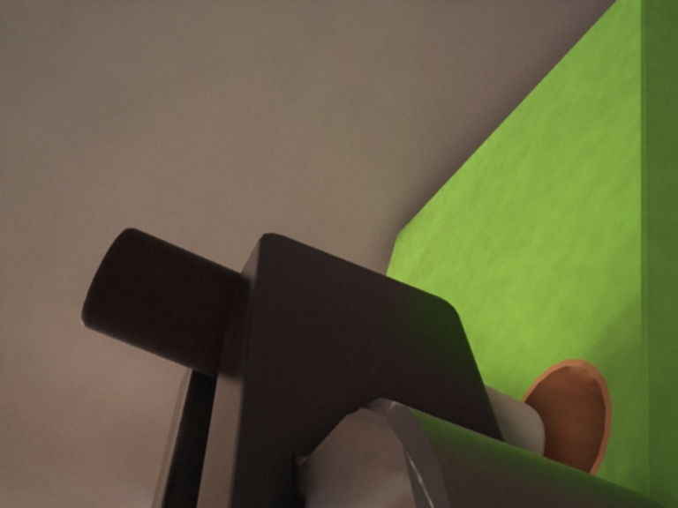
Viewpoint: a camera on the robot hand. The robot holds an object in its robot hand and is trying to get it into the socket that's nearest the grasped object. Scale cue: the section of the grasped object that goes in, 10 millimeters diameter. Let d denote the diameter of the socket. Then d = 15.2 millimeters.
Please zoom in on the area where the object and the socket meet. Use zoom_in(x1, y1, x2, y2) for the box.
zoom_in(438, 268, 678, 508)
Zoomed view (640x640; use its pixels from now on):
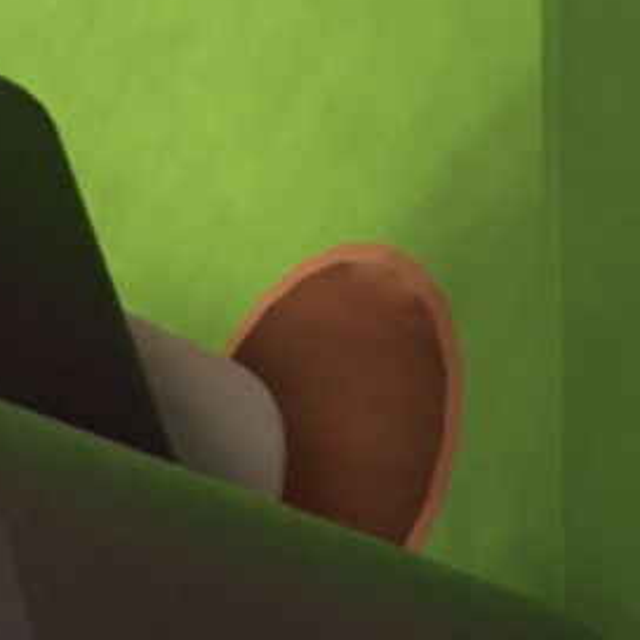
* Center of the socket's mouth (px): [306, 443]
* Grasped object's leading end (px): [207, 491]
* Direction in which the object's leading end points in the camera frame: [0.88, 0.44, 0.20]
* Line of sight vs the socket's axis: 56.6°
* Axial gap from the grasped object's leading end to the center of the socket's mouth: 2.9 mm
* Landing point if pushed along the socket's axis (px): [269, 518]
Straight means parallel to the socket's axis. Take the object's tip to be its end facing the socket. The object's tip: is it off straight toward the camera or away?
Away, by 2.2°.
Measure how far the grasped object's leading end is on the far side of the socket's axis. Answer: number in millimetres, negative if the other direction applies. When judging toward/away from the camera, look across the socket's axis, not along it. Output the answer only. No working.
0.6
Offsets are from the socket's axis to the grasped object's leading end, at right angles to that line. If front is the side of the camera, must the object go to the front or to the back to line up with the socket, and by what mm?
To the front, 0.6 mm.
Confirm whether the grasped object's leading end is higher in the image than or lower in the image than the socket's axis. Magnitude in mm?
Lower, 3.2 mm
